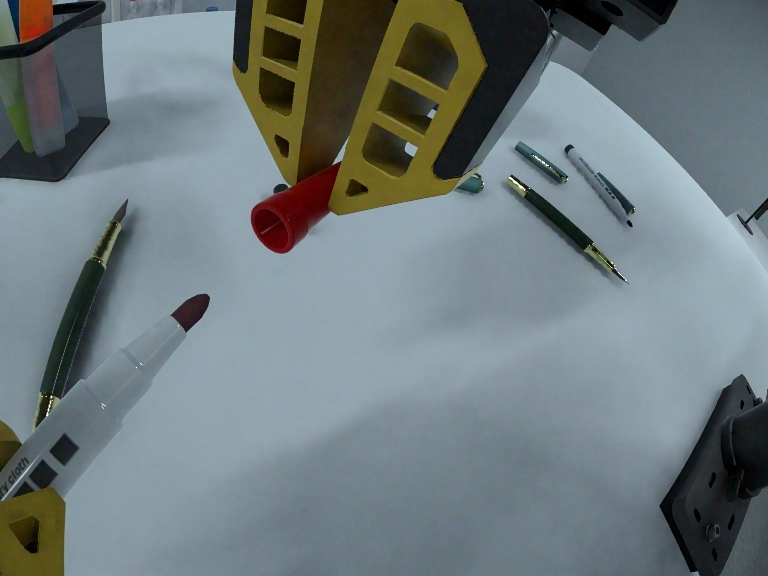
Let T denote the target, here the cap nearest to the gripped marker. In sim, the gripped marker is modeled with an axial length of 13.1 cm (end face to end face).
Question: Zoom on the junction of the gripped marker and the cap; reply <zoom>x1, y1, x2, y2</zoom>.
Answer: <zoom>60, 160, 350, 450</zoom>
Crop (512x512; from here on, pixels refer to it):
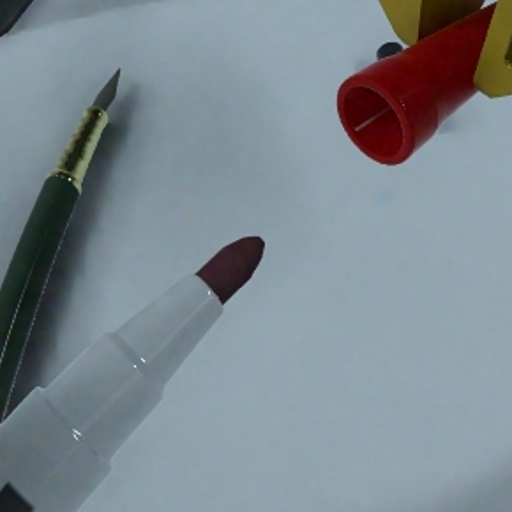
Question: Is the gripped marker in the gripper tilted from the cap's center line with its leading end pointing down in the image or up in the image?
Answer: up
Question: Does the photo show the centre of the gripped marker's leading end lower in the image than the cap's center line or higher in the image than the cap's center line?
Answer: lower
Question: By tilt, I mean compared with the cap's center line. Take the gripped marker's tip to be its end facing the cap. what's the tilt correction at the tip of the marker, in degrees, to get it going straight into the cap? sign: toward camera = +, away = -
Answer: -6°
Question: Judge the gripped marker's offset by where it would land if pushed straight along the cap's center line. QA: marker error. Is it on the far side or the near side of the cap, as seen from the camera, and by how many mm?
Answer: Near side, 4 mm
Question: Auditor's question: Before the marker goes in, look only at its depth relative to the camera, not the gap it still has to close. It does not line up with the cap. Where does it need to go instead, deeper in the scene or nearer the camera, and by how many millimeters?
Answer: Deeper in the scene, 4 mm
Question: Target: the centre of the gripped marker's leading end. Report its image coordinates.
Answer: [261, 239]
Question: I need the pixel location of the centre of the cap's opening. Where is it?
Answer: [372, 122]
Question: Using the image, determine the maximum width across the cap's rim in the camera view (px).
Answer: 77 px
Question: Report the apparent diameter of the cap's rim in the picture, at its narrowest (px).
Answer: 45 px
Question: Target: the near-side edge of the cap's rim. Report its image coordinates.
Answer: [391, 108]
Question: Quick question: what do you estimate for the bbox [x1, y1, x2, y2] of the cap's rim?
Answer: [344, 88, 401, 156]
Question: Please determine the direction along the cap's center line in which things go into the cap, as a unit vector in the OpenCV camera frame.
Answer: [0.47, -0.57, 0.67]
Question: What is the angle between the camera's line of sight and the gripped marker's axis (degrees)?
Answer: 73 degrees
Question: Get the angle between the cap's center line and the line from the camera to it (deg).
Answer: 54 degrees
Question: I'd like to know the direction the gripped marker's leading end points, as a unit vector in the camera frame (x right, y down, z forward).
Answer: [0.51, -0.63, 0.58]
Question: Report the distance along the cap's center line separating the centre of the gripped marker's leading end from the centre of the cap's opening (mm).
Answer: 25 mm
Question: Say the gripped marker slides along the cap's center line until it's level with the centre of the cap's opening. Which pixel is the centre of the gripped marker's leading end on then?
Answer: [399, 129]
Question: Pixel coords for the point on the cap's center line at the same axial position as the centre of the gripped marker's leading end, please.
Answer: [236, 227]
